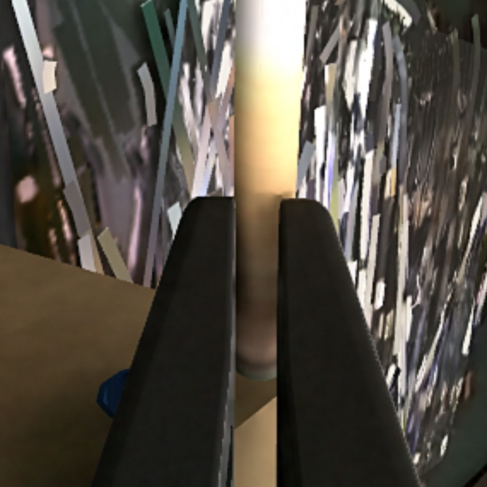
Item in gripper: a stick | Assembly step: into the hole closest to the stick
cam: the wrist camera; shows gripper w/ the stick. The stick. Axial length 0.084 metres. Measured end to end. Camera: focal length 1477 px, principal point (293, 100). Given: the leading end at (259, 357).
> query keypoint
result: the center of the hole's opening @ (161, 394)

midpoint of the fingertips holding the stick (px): (256, 232)
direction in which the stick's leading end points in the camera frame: [-0.03, 0.72, 0.69]
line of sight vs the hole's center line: 60 deg
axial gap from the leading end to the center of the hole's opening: 3.9 mm
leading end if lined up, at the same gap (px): (161, 353)
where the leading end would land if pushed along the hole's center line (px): (259, 398)

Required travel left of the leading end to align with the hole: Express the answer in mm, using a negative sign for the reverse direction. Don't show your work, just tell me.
+8.3

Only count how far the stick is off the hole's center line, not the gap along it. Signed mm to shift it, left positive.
8.3 mm

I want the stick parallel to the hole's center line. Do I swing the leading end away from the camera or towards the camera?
towards
